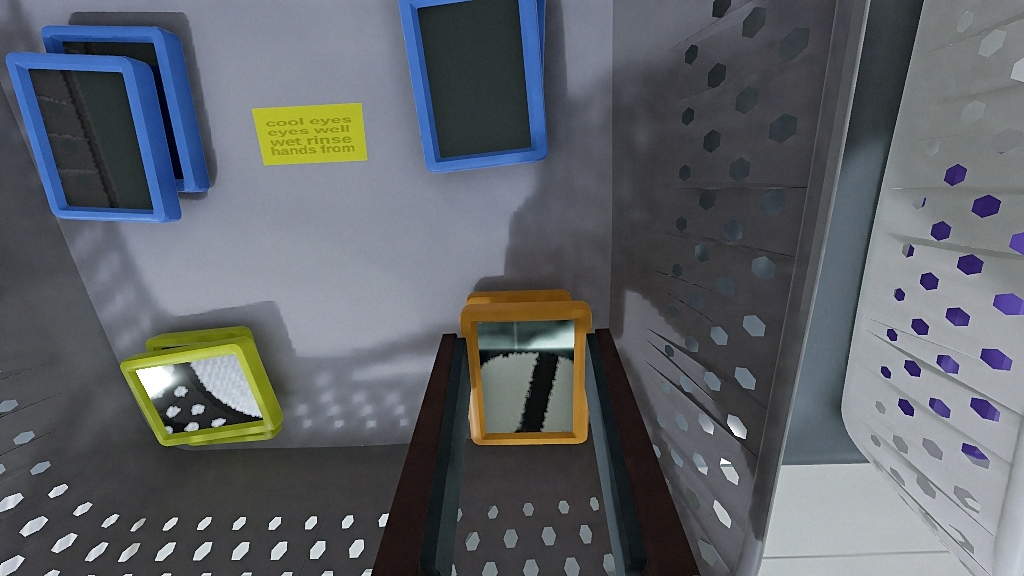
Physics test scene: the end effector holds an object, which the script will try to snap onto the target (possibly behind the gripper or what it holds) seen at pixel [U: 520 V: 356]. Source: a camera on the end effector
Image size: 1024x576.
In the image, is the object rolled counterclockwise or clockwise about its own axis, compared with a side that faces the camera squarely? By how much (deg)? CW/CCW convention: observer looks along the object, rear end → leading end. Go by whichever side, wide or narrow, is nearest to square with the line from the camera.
Counterclockwise, 1°
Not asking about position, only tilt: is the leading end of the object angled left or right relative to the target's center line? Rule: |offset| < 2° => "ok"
ok
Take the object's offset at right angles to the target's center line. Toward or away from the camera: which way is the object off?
Toward the camera
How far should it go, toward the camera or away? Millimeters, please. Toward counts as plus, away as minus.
-5 mm
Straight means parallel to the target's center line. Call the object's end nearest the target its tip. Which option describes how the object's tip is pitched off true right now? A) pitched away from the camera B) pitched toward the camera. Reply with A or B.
B
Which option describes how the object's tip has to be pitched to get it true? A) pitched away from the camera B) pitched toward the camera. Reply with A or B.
A
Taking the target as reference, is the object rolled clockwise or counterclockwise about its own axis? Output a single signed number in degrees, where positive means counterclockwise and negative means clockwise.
0
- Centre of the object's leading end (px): (527, 370)
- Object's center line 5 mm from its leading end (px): (527, 379)
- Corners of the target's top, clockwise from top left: (465, 296), (572, 293), (571, 411), (473, 414)
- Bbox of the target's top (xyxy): [465, 293, 572, 414]
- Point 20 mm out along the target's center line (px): (521, 382)
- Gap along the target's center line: 21 mm
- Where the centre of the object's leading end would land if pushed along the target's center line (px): (525, 345)
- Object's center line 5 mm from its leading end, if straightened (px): (527, 378)
